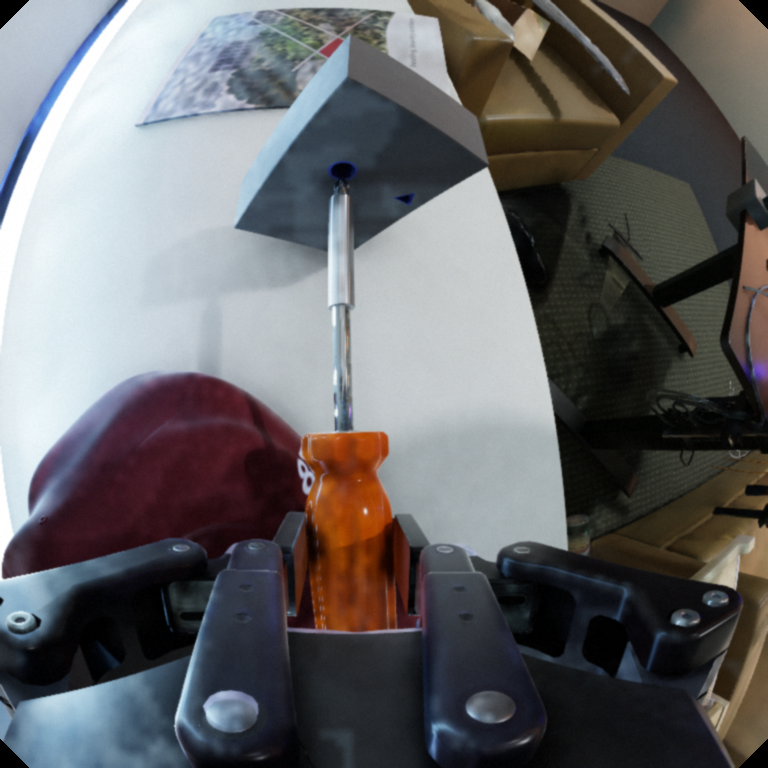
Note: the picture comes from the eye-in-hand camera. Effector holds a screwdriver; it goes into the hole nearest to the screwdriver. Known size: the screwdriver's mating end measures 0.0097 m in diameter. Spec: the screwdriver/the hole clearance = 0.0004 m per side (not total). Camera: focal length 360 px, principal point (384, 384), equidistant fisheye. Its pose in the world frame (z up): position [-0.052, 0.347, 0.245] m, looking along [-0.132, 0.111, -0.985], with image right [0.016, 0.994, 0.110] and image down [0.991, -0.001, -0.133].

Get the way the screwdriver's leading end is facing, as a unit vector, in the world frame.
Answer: [-1.00, -0.03, 0.01]

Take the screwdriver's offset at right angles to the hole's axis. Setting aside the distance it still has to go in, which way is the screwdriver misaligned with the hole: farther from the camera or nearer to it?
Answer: Farther

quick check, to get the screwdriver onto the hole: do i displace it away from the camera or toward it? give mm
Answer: toward the camera, 2.4 mm

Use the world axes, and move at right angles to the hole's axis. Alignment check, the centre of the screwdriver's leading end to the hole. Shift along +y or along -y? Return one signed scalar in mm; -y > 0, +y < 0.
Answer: -0.4

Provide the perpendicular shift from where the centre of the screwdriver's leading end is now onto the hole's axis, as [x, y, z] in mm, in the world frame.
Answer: [0.0, 0.4, 2.4]

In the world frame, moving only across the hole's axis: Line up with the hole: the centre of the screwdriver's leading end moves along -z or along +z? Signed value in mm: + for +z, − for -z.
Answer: 2.4

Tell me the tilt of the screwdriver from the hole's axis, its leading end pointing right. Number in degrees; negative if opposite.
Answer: -0.7

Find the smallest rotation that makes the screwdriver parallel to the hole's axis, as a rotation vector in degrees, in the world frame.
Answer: [0, -1, -1]

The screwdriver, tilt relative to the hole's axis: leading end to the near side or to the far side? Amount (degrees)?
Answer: near side, 0.6 deg

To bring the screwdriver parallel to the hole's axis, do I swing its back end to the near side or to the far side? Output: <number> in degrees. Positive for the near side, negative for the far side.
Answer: 0.6
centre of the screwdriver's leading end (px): (341, 177)
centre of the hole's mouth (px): (343, 170)
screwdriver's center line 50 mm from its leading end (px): (341, 282)
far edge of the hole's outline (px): (342, 178)
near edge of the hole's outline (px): (343, 162)
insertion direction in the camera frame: [-0.03, -0.99, 0.13]
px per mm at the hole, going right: 2.4
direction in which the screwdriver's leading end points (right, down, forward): [-0.04, -0.99, 0.12]
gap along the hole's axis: 1.5 mm
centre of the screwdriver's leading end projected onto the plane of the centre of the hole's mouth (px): (341, 174)
